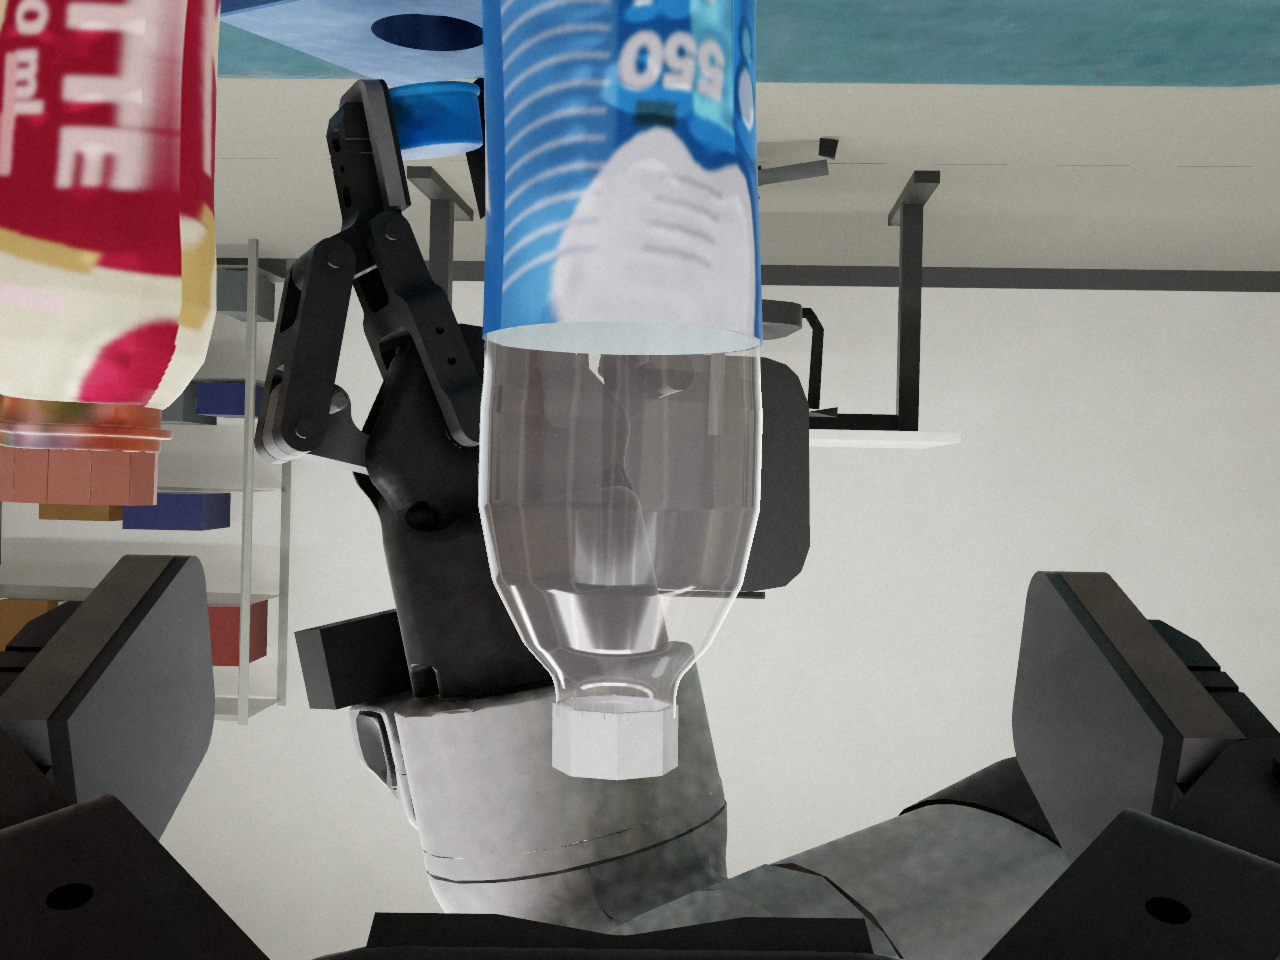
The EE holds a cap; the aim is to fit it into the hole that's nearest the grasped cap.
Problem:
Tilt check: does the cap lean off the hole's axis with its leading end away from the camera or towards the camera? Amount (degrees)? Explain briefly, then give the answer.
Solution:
Leading end at (424, 91)
10 mm back along its center line: (429, 125)
If it were straight, that would be at (423, 125)
The difference has a component of 0.5 px away from the camera
At about 0.84 px/mm, that's 0.5 / 0.84 = 0.6 mm
Its rear end leans asin(0.6 / 10) = 3° that way, so its leading end points towards the camera
So: 3 degrees towards
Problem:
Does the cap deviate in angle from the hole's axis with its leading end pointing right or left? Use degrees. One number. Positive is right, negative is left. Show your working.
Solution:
Leading end at (424, 91)
10 mm back along its center line: (429, 125)
If it were straight, that would be at (423, 125)
The difference has a component of 5.7 px right
At about 3.47 px/mm, that's 5.7 / 3.47 = 1.6 mm
Its rear end leans asin(1.6 / 10) = 9° that way, so its leading end points left
So: -9
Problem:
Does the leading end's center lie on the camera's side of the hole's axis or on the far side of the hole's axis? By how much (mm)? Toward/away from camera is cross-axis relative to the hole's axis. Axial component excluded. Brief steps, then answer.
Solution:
Leading end at (424, 91), hole at (430, 33)
Gap along the axis ≈ 16.2 mm
Pushed straight in, it lands at (425, 35)
Its miss has a component of 2.6 px away from the camera
Scale that way ≈ 1.06 px/mm
Offset = 2.6 / 1.06 = 2.5 mm
So: 2.5 mm to the far side
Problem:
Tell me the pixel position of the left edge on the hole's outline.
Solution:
(370, 28)
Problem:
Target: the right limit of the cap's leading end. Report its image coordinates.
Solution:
(480, 85)
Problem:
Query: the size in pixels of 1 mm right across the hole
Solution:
3.5
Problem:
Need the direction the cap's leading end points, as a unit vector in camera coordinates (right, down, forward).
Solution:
[-0.13, -0.99, -0.09]
